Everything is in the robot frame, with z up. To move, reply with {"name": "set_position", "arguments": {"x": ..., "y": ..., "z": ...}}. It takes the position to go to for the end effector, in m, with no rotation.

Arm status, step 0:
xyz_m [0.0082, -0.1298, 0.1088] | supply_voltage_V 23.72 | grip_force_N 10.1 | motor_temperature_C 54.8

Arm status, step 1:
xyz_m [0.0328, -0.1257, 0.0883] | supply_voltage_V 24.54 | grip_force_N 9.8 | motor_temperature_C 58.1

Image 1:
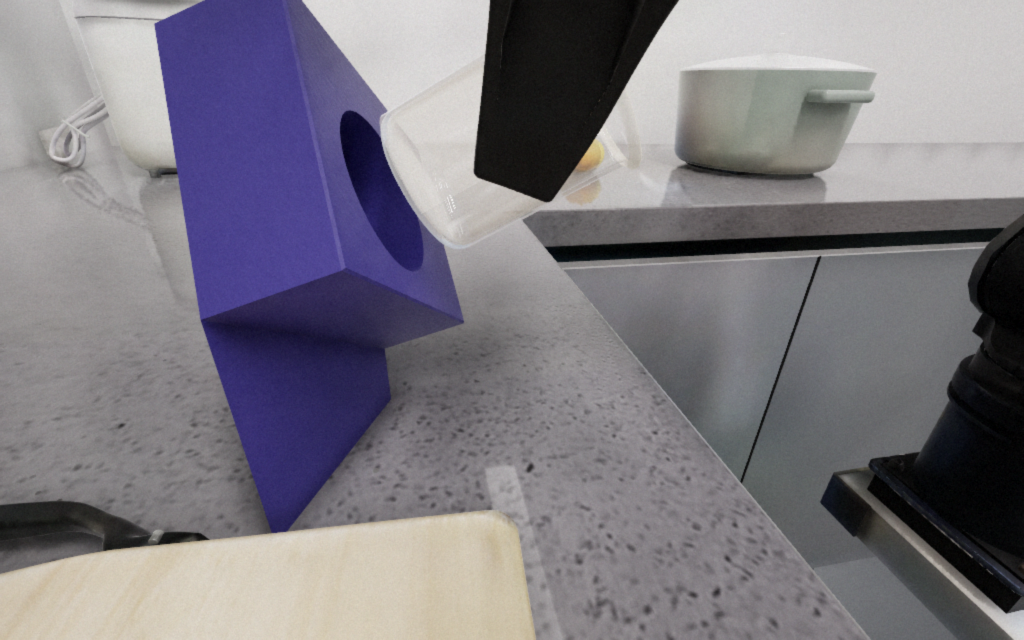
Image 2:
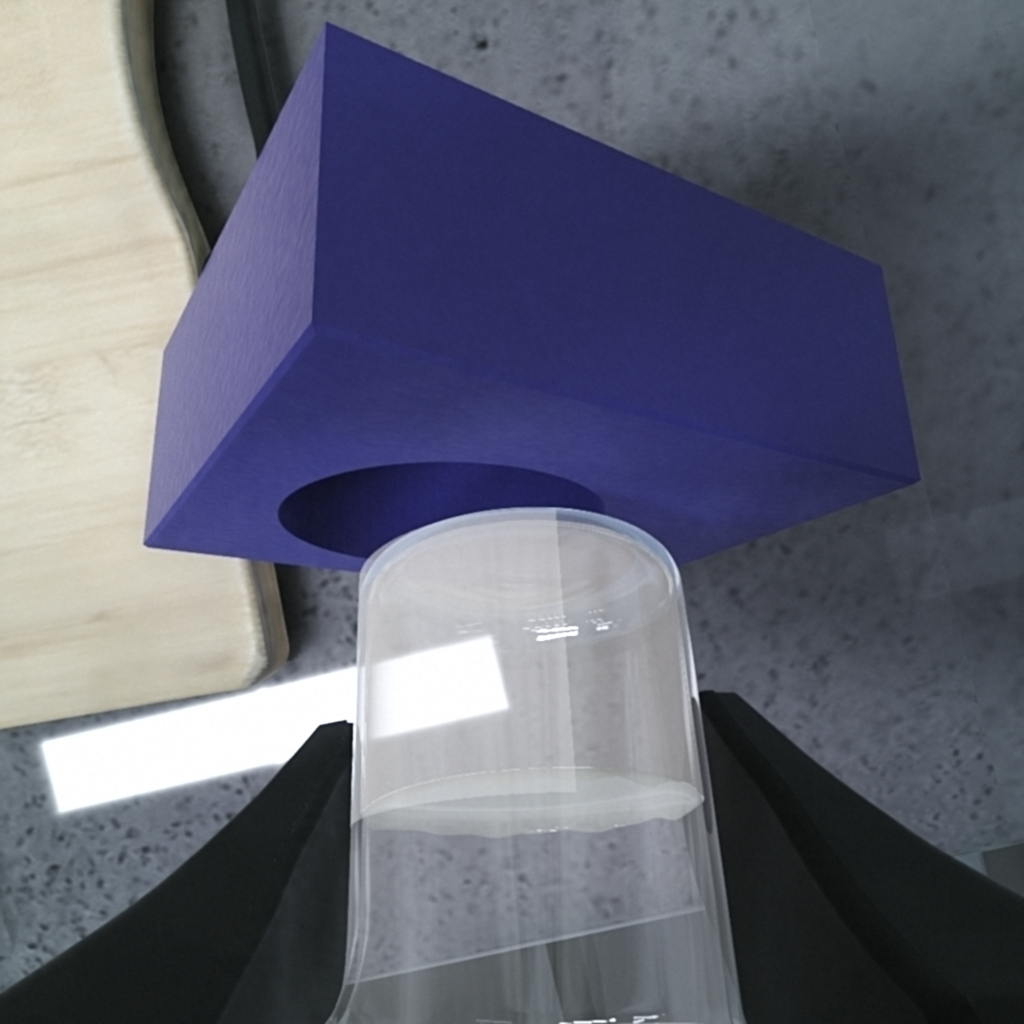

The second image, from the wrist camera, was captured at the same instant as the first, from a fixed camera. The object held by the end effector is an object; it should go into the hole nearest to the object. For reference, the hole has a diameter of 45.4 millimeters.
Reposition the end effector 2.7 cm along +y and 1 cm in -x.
{"name": "set_position", "arguments": {"x": 0.0228, "y": -0.0987, "z": 0.0883}}
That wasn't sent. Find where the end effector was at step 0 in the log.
[0.0082, -0.1298, 0.1088]
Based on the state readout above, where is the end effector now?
[0.0328, -0.1257, 0.0883]
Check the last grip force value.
9.8 N
